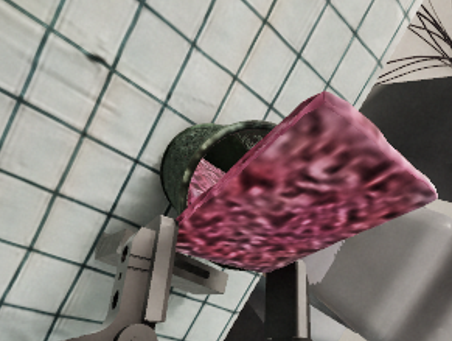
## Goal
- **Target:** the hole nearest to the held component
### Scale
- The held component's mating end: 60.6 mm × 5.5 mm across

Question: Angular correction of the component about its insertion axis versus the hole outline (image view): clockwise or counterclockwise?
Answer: clockwise
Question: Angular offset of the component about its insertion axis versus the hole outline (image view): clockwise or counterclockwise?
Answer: counterclockwise
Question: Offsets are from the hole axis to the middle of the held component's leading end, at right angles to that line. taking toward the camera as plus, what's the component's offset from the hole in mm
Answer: +30 mm
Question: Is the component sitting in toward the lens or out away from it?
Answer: in
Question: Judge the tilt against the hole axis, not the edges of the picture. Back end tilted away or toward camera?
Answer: toward
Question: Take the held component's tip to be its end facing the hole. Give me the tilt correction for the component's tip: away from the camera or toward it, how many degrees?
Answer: Toward the camera, 2°
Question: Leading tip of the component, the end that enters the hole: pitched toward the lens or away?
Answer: Away
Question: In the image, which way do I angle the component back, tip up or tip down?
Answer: Tip up
